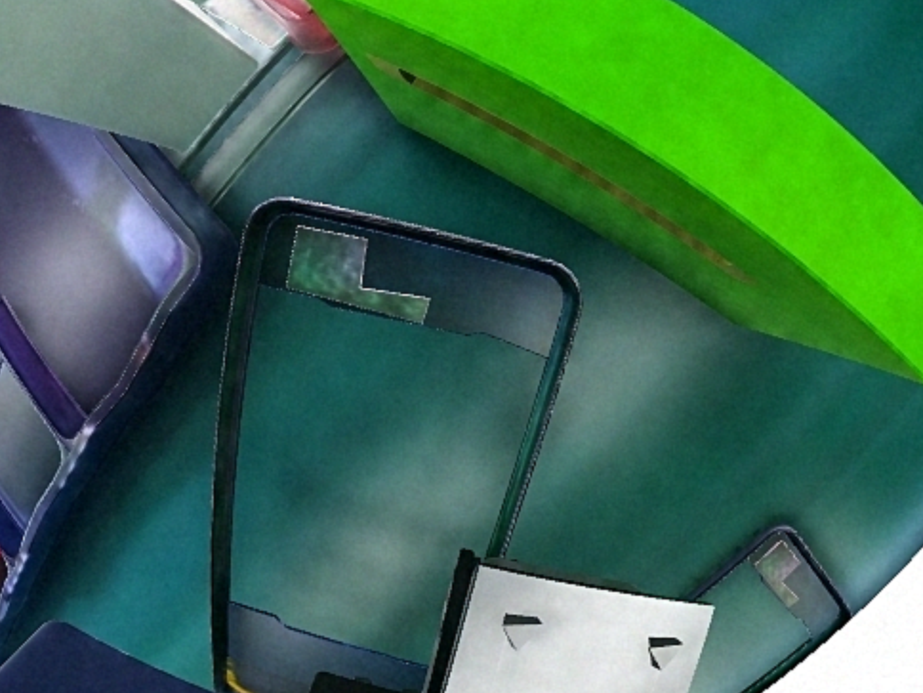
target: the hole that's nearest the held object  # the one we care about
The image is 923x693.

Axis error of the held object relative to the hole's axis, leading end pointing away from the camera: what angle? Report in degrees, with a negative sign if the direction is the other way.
-1

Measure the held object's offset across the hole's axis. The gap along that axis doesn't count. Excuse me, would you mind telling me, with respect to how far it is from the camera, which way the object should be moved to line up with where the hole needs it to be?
Nearer the camera

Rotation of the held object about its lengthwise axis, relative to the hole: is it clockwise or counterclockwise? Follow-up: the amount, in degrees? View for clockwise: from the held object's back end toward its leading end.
Clockwise, 2°

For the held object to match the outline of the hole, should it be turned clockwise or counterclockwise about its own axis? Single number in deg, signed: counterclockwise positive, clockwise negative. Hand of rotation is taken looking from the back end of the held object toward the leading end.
2

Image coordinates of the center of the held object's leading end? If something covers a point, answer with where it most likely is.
[417, 224]

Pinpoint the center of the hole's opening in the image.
[567, 162]

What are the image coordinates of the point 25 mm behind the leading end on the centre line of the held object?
[392, 335]

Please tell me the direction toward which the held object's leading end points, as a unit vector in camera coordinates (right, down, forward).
[0.24, -0.94, -0.24]

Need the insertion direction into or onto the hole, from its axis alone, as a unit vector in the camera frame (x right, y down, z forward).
[0.50, -0.85, -0.19]

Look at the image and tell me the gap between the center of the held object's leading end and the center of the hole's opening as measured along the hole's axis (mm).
26 mm

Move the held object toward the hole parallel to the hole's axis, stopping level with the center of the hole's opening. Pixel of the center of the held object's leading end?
[478, 121]
